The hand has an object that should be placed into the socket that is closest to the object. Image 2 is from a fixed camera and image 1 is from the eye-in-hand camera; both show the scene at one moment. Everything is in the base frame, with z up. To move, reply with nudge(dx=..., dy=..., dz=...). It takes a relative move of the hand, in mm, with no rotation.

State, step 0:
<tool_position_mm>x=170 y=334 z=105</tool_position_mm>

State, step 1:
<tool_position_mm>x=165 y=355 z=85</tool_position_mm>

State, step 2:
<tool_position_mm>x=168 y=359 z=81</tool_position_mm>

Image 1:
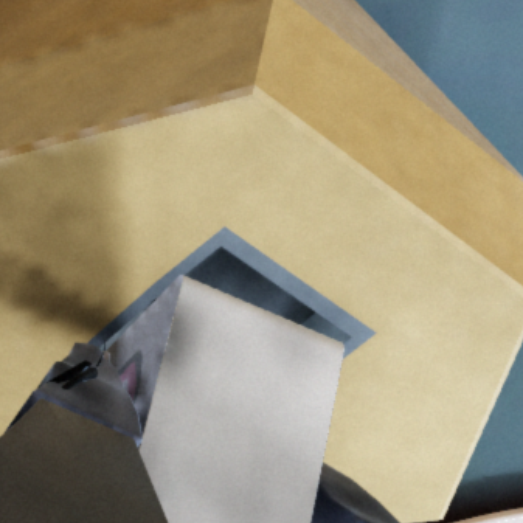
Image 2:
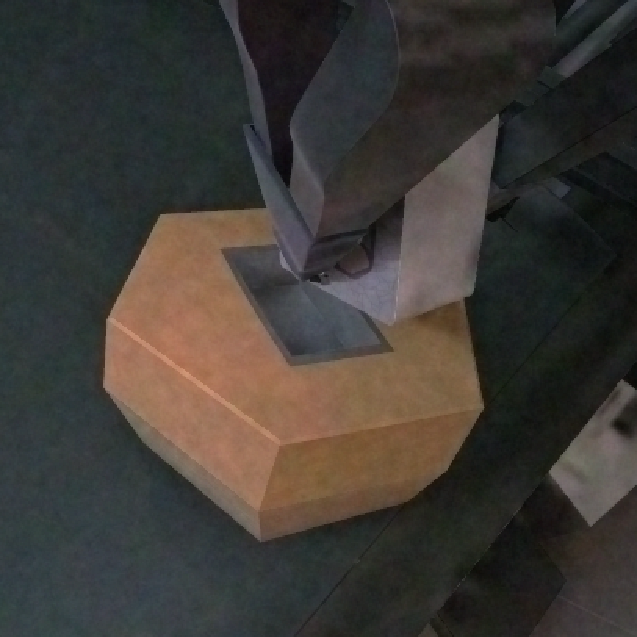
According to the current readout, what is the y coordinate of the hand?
359 mm
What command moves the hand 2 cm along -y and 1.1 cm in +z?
nudge(dx=0, dy=-20, dz=11)
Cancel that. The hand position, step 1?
x=165 y=355 z=85
